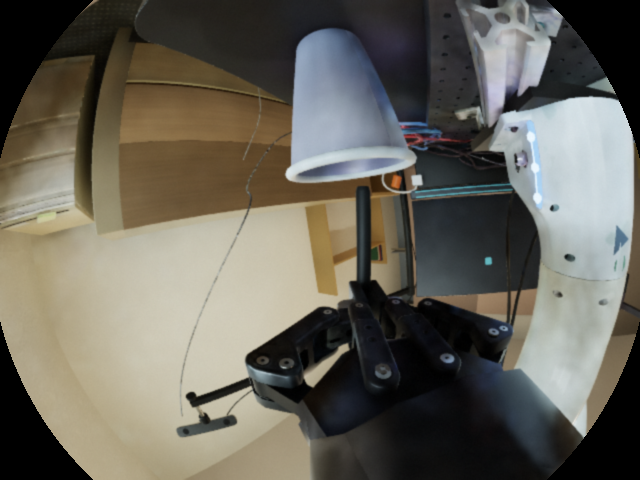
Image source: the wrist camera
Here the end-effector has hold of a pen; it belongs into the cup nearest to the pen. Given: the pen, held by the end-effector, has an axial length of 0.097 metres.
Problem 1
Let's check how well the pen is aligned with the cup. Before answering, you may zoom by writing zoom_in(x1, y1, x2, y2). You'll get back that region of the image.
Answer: zoom_in(230, 90, 460, 320)
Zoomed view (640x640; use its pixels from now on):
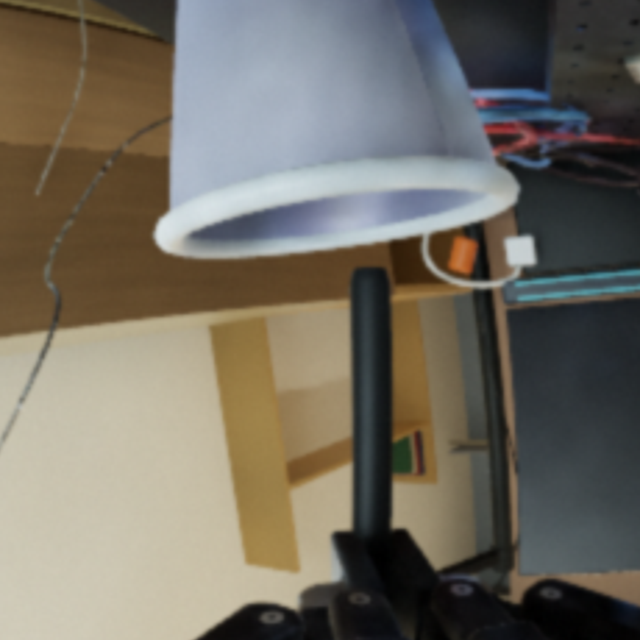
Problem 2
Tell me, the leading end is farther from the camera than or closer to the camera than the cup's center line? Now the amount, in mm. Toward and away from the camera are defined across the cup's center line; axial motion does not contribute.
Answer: Hard to tell from this view: somewhere between 7 mm closer and 13 mm farther. A closer look or another angle would help.
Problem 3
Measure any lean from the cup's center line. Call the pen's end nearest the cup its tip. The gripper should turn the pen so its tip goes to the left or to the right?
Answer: So the tip goes to the left.
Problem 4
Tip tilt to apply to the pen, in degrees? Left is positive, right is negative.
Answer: +6°
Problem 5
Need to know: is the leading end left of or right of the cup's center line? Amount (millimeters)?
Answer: 6 mm right
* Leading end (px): [369, 269]
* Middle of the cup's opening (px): [339, 227]
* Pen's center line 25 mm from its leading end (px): [371, 365]
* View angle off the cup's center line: 82 degrees
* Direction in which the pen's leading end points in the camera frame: [-0.02, -1.00, -0.08]
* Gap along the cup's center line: 10 mm
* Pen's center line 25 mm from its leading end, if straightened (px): [382, 364]
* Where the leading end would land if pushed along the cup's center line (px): [363, 230]
